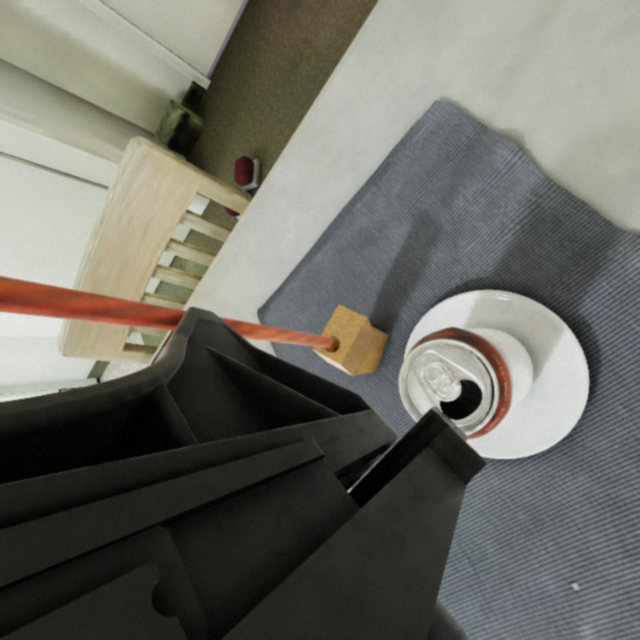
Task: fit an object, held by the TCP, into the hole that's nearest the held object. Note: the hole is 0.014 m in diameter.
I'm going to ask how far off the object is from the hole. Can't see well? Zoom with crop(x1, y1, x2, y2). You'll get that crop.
crop(260, 300, 360, 400)
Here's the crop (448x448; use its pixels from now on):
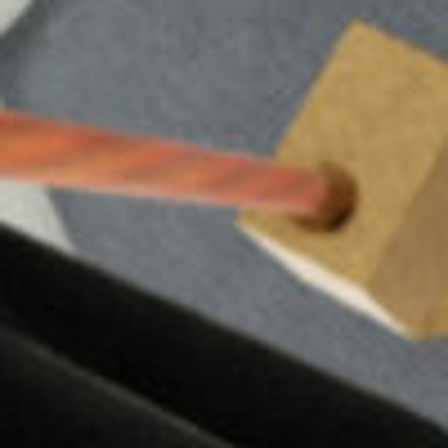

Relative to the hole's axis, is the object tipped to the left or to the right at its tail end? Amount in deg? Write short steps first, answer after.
Leading end at (305, 189)
50 mm back along its center line: (175, 170)
If it were straight, that would be at (219, 98)
The difference has a component of 47.0 px to the left
At about 6.6 px/mm, that's 47.0 / 6.6 = 7.1 mm
Its tail end leans asin(7.1 / 50) = 8° that way, so its leading end points to the right
Final answer: left, 8 degrees

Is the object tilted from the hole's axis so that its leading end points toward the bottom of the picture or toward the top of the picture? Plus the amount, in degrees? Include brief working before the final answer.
Leading end at (305, 189)
50 mm back along its center line: (175, 170)
If it were straight, that would be at (219, 98)
The difference has a component of 64.6 px toward the bottom of the picture
At about 6.59 px/mm, that's 64.6 / 6.59 = 9.8 mm
Its tail end leans asin(9.8 / 50) = 11° that way, so its leading end points toward the top of the picture
Final answer: up, 11 degrees

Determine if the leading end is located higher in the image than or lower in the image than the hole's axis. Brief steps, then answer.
Leading end at (305, 189), hole at (321, 197)
Gap along the axis ≈ 15.8 mm
Pushed straight in, it lands at (326, 212)
Its miss has a component of 15.1 px toward the bottom of the picture
Scale that way ≈ 5.23 px/mm
Offset = 15.1 / 5.23 = 2.9 mm
Final answer: lower

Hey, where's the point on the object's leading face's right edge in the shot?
(327, 188)

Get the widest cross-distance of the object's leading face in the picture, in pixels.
47 px

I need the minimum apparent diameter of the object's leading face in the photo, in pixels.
43 px

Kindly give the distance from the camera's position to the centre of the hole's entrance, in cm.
27.7 cm

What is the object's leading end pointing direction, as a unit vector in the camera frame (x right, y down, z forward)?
[0.40, 0.12, 0.91]
